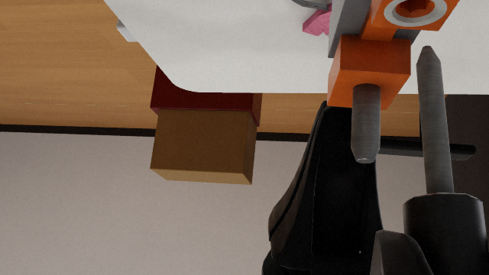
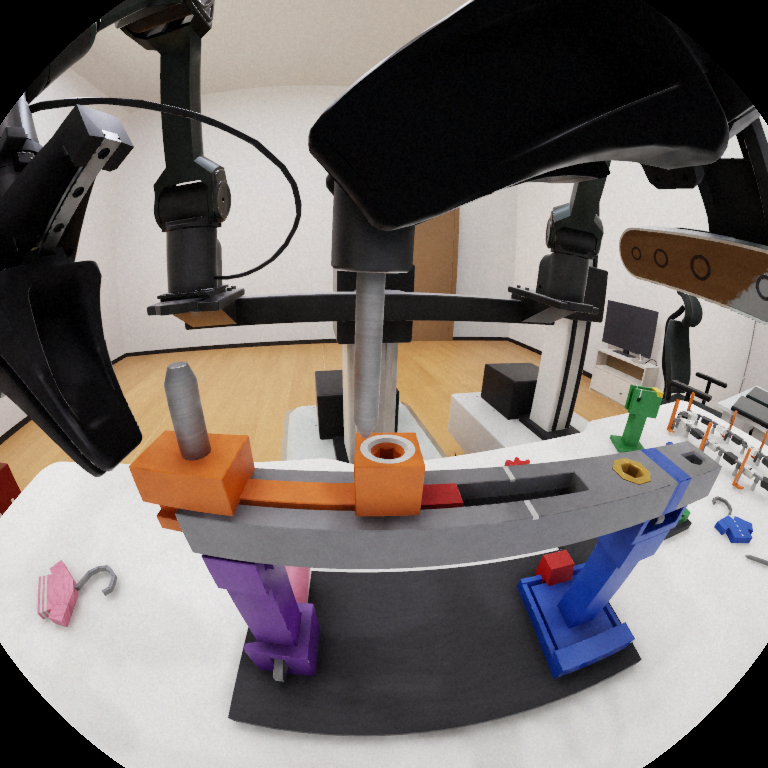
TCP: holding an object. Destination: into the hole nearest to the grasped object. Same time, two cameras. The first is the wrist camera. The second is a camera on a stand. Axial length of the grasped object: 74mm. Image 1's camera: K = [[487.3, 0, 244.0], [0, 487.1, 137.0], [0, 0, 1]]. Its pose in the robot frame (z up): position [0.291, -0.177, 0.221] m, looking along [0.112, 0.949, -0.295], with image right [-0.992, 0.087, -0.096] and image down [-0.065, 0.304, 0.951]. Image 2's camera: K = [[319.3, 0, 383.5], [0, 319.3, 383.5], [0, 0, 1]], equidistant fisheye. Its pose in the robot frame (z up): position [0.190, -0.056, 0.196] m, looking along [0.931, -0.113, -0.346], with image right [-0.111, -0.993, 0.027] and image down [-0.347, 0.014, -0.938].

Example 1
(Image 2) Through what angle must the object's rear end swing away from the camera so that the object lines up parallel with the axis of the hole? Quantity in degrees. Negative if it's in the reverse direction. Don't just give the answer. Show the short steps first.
If it were straight, the object would be seen about 60° from end-on
It's seen about 57° from end-on
Its rear end leans 60 - 57 = 3° towards the camera, so its leading end points away from the camera
So: 3
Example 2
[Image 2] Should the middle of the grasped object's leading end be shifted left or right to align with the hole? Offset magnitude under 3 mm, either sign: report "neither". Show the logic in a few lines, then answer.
Leading end at (365, 436), hole at (387, 448)
Gap along the axis ≈ 6.3 mm
Pushed straight in, it lands at (365, 457)
Its miss has a component of 22.2 px left
Scale that way ≈ 3.76 px/mm
Offset = 22.2 / 3.76 = 5.9 mm
So: Right
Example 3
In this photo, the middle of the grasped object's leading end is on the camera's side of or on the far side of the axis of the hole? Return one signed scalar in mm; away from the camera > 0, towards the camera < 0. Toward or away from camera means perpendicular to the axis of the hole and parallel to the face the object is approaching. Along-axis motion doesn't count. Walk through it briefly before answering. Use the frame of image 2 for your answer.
Image 2: leading end at (365, 436), hole at (387, 448)
Image 1: leading end at (426, 46), hole at (414, 11)
Let g be the gap along the axis, d the offset away from image 2's camera, and s the offset to the right in image 2
s ≈ -5.9 mm
In image 2 it looks 2.6 mm out along the axis: 0.85 g + 0.53 d + 0.02 s = 2.6
In image 1 it looks 2.8 mm across the axis (right is positive): -0.94 d + 0.33 s = 2.8
Solving: g = 6.3 mm, d = -5.0 mm
So: -5.0
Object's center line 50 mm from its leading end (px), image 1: (444, 243)
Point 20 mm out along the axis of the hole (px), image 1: (415, 84)
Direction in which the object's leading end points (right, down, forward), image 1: [0.04, -0.95, 0.32]
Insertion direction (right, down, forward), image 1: [0.10, -0.95, 0.30]
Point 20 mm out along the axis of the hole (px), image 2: (390, 378)
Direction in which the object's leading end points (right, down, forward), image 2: [-0.05, 0.91, 0.40]
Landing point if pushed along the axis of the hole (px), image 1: (426, 25)
